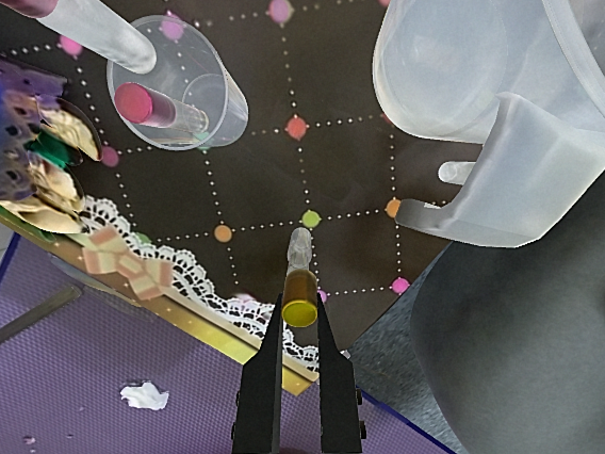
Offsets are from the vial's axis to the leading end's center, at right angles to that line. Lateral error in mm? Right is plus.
2.0 mm

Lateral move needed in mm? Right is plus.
-2.0 mm

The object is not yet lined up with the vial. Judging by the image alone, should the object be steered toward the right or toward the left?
Toward the left

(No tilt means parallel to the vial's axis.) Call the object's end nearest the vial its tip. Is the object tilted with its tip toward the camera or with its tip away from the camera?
It's tilted 12° with its tip toward the camera.

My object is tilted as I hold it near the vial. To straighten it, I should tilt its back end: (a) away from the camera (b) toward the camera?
b
